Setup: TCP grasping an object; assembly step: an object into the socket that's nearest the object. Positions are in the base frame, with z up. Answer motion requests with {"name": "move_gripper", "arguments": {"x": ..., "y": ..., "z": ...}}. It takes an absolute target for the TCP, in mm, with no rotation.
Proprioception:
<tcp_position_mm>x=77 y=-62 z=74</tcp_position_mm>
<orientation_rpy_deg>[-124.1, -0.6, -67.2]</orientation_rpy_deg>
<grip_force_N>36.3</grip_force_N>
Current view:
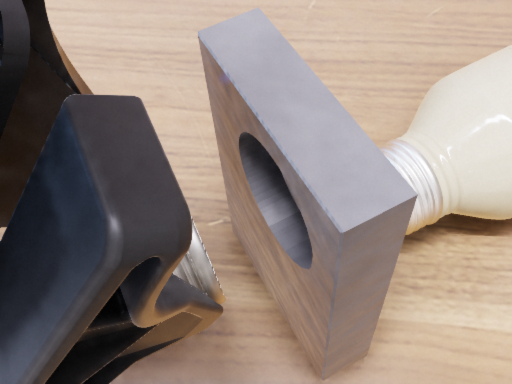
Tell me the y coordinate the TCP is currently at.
-62
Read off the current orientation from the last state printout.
[-124.1, -0.6, -67.2]
